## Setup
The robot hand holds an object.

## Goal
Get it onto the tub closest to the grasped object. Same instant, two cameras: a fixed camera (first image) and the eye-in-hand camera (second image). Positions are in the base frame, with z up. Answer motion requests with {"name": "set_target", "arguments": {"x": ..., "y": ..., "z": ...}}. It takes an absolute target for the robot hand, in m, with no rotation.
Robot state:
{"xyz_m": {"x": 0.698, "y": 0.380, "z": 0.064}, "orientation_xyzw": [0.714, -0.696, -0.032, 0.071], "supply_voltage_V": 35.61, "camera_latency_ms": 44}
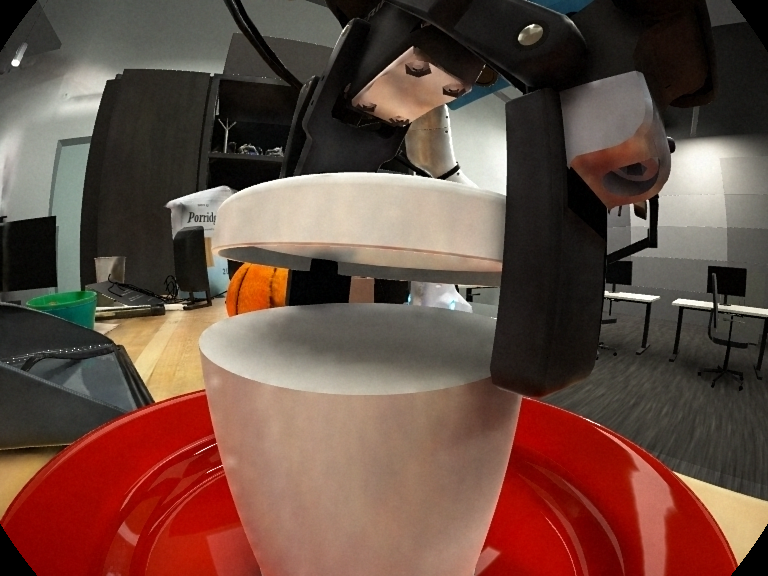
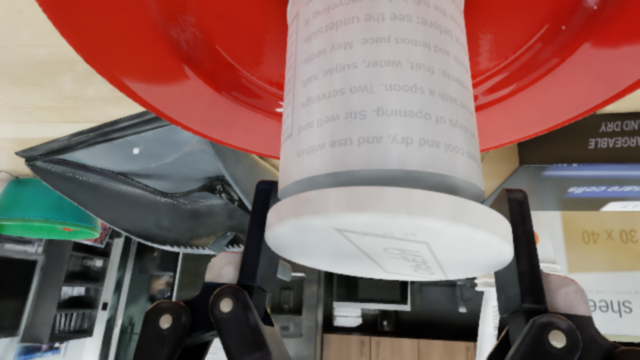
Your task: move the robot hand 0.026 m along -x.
{"name": "set_target", "arguments": {"x": 0.672, "y": 0.380, "z": 0.064}}
